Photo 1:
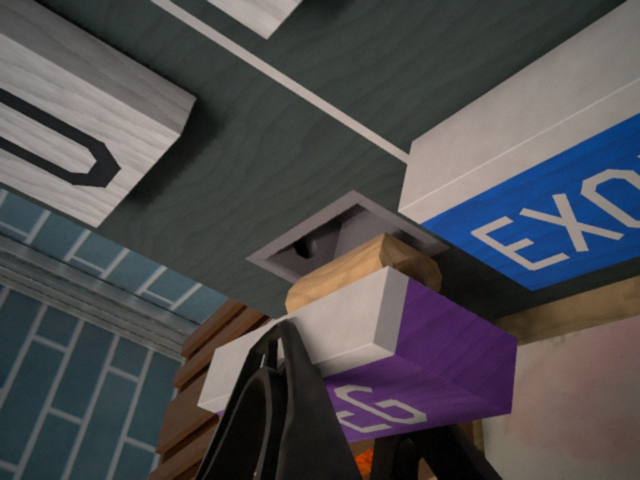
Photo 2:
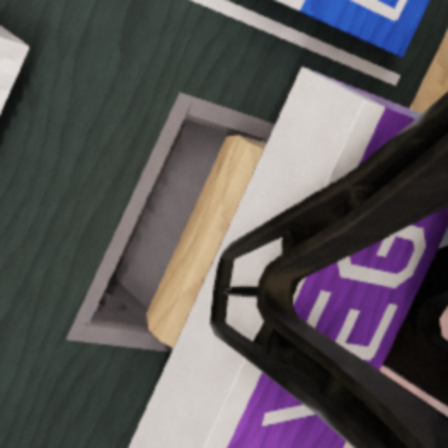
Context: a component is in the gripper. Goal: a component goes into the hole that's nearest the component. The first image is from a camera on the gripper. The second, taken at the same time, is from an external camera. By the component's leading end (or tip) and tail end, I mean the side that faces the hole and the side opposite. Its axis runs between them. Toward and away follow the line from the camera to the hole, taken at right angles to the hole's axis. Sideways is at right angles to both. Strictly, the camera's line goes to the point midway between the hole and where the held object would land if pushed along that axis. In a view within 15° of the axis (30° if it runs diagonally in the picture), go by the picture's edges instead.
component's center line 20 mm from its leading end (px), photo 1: (346, 343)

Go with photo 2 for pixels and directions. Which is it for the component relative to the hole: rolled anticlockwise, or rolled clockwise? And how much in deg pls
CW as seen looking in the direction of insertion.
0 degrees

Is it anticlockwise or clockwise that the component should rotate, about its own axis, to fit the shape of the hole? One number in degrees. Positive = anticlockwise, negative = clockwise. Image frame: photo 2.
0
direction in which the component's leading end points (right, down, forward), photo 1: [0.22, -0.83, 0.51]
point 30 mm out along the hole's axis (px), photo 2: (276, 308)
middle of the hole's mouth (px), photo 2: (179, 230)
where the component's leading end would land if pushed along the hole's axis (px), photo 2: (208, 227)

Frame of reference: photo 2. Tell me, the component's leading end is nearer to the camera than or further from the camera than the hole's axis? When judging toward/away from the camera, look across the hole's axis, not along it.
further

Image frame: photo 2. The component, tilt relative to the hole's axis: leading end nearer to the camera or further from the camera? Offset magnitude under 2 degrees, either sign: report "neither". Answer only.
neither
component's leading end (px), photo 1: (363, 270)

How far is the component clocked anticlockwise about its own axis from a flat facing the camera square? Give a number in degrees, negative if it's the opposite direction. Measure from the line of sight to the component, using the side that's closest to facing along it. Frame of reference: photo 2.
18

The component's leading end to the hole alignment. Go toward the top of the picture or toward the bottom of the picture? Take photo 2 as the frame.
down

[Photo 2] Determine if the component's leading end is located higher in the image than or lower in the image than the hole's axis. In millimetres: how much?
4 mm higher
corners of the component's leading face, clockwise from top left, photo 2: (225, 132), (285, 150), (205, 325), (142, 316)
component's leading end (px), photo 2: (215, 232)
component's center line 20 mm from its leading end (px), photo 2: (278, 280)
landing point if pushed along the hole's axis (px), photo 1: (364, 262)
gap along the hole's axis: 2 mm
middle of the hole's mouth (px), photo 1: (339, 253)
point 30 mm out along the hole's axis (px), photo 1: (311, 366)
